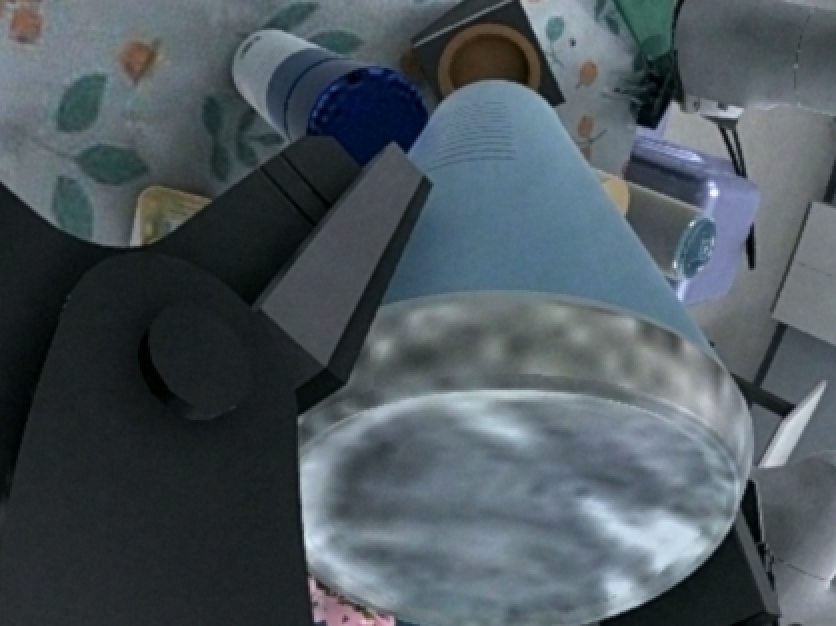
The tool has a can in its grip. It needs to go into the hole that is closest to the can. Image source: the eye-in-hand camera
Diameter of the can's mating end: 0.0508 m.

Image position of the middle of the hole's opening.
[489, 74]

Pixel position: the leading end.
[494, 151]

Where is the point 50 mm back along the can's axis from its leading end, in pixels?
[495, 201]

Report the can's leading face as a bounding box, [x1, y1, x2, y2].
[423, 80, 566, 217]

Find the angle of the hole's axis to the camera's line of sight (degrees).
10°

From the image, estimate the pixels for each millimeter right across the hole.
1.6

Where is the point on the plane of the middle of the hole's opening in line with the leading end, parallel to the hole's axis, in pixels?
[489, 75]

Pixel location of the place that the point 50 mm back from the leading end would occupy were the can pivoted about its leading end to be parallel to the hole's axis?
[498, 210]

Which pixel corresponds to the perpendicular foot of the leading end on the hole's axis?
[493, 149]

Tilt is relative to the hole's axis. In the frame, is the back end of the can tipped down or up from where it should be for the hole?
up
